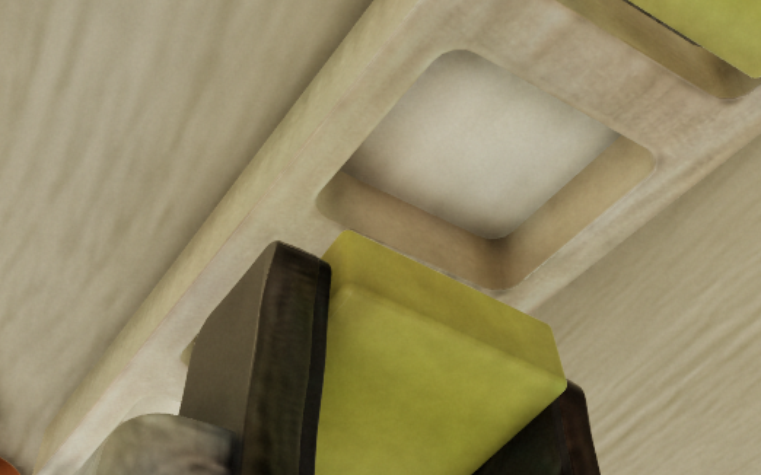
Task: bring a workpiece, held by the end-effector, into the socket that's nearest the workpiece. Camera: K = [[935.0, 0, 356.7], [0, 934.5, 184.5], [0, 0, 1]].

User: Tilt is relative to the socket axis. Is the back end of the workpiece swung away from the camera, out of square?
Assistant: No

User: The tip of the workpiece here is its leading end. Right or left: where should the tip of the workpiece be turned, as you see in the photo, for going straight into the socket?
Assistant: right
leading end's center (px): (382, 353)
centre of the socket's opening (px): (481, 185)
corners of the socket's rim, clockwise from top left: (452, 40), (669, 161), (502, 297), (304, 208)
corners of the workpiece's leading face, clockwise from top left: (344, 222), (554, 323), (412, 459), (216, 383)
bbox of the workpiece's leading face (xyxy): [216, 222, 554, 459]
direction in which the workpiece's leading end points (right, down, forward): [-0.03, -0.59, 0.81]
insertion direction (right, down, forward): [0.02, -0.71, 0.71]
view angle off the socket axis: 45°
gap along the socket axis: 31 mm
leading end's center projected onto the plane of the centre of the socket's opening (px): (382, 185)
